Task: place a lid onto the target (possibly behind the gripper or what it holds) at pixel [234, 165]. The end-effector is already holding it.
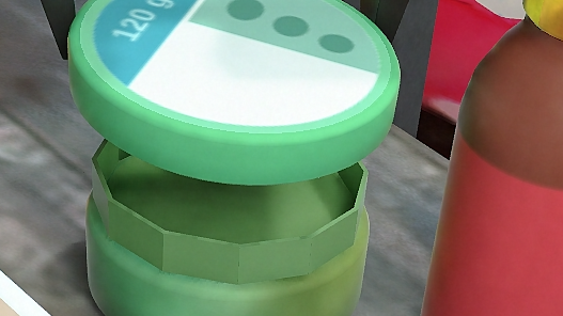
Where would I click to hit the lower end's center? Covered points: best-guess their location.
[237, 93]

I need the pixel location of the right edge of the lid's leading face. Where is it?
[391, 109]

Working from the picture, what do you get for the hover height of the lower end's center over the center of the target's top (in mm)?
30.0 mm

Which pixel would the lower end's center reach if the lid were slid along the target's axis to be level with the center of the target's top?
[232, 180]

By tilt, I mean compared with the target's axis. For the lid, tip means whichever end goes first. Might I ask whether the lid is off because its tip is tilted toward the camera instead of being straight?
No

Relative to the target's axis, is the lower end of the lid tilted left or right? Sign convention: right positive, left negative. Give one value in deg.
-1

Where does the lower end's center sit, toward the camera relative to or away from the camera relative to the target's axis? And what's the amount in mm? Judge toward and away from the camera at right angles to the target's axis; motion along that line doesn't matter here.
toward, 8.2 mm

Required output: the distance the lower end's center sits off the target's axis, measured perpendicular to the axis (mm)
8.2 mm
